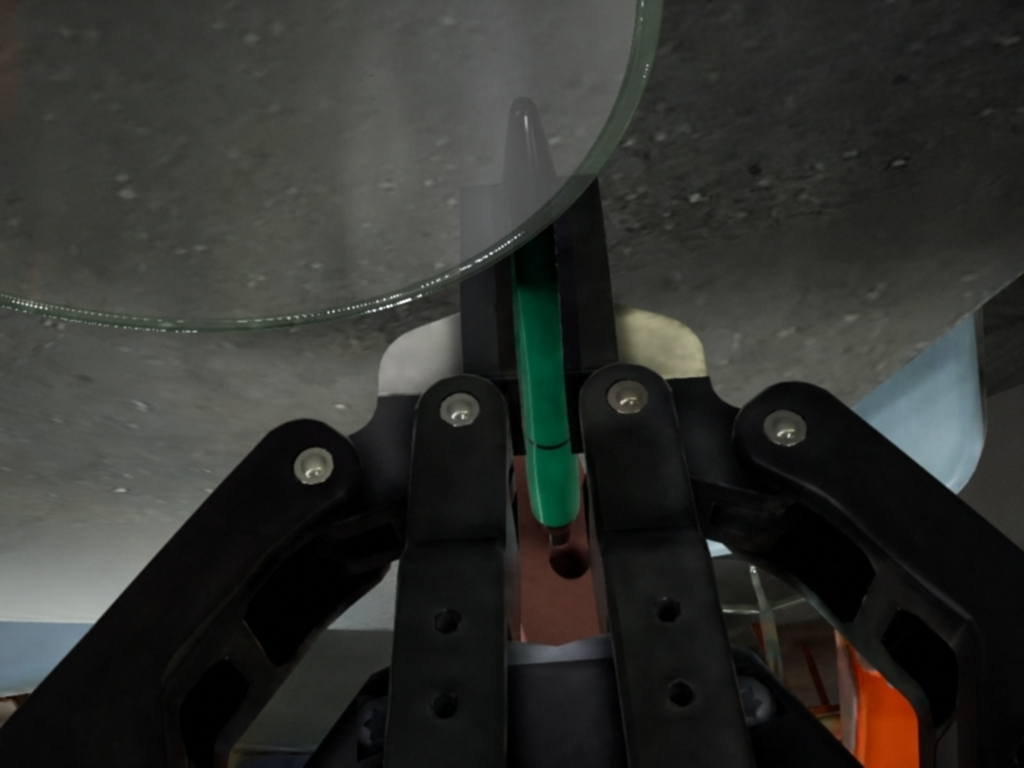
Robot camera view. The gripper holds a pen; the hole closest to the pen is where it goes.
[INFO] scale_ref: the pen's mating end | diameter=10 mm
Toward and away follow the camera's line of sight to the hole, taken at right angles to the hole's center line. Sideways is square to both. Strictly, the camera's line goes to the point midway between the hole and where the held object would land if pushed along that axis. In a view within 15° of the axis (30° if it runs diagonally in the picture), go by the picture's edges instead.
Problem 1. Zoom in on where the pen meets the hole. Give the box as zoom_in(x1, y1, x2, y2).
zoom_in(480, 460, 620, 600)
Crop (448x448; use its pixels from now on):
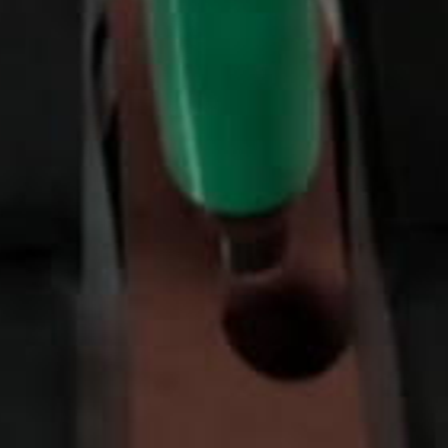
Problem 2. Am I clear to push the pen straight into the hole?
No. Tilt the pen's rear end 12° right, pivoting on its leading end. Shift the pen 5 mm right and 3 mm to the near side. Then push it straight in.
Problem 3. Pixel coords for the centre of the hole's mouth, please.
(287, 315)
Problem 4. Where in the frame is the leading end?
(249, 243)
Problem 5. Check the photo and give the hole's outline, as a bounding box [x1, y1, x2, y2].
[221, 251, 353, 380]
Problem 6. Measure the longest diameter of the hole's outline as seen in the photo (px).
136
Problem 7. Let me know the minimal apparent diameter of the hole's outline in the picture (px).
126
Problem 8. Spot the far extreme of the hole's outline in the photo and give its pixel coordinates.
(315, 259)
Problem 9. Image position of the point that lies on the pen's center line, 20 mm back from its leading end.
(240, 128)
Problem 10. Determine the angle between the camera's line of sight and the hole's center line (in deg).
21
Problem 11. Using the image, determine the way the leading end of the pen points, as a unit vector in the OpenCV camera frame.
[0.07, 0.55, 0.83]
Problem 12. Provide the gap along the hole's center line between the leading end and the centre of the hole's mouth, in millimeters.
3
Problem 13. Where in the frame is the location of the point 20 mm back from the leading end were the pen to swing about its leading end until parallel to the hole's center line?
(292, 151)
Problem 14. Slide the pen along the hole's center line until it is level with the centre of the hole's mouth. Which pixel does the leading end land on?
(242, 257)
